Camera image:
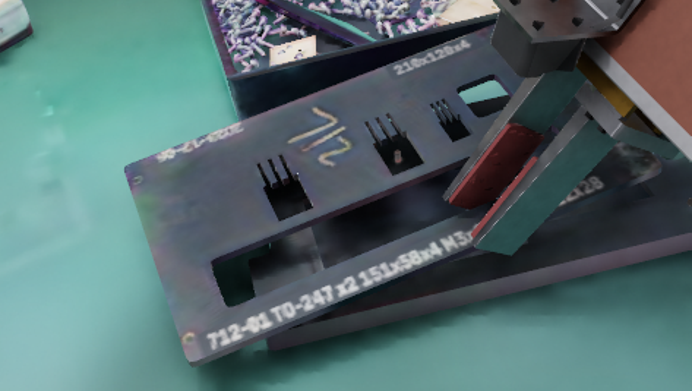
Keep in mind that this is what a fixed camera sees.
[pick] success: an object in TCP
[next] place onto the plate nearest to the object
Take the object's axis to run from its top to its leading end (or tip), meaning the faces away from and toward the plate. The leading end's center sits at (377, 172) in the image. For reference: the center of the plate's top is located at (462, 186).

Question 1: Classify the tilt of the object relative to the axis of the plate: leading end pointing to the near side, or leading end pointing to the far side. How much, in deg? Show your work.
If it were straight, the object would be seen about 49° from end-on
It's seen about 43° from end-on
Its top leans 49 - 43 = 6° to the near side, so its leading end points to the far side
So: far side, 6°
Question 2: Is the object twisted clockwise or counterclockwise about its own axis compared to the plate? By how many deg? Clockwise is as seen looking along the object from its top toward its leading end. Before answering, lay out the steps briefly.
Across its leading end, its midline runs from (154, 261) to (586, 89)
Matched to the plate, that would run from (149, 237) to (601, 107)
So it's rolled about 8° counterclockwise
So: counterclockwise, 8°
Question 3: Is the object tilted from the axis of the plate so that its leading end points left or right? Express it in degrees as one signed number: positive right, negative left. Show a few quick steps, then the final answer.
Leading end at (377, 172)
10 mm back along its center line: (374, 157)
If it were straight, that would be at (375, 155)
The difference has a component of 1.2 px left
At about 2.25 px/mm, that's 1.2 / 2.25 = 0.5 mm
Its top leans asin(0.5 / 10) = 3° that way, so its leading end points right
So: 3
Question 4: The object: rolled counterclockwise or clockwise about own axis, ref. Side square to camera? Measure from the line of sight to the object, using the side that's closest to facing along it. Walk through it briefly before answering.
Across its leading end, its midline runs from (154, 261) to (586, 89)
Square to the camera, that would run from (148, 212) to (613, 130)
So it's rolled about 16° counterclockwise
So: counterclockwise
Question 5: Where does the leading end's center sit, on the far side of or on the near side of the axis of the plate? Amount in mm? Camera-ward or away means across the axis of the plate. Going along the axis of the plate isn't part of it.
near side, 11.5 mm
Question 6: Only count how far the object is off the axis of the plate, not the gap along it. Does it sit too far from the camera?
No.
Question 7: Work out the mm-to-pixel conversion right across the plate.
2.1
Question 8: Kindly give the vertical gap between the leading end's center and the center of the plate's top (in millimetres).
21.4 mm
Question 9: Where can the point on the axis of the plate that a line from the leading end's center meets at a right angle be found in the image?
(461, 151)
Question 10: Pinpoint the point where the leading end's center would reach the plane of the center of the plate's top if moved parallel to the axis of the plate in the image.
(380, 206)
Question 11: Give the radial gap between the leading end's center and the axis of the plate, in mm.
40.3 mm
